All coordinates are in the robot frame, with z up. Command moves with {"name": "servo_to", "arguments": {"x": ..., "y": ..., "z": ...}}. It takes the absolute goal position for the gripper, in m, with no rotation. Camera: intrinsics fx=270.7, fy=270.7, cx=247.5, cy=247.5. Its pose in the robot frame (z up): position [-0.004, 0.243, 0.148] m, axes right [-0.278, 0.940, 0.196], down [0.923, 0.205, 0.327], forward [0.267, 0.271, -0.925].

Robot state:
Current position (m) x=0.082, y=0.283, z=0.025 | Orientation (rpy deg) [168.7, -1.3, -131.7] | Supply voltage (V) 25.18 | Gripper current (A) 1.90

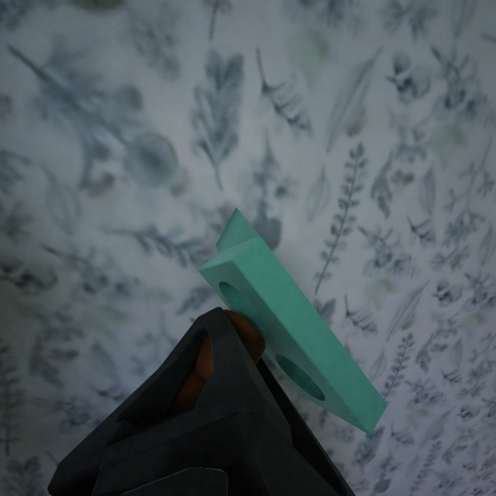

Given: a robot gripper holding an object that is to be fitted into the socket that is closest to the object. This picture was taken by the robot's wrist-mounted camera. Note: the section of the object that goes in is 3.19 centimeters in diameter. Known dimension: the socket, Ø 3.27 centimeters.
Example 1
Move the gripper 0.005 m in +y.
{"name": "servo_to", "arguments": {"x": 0.082, "y": 0.288, "z": 0.025}}
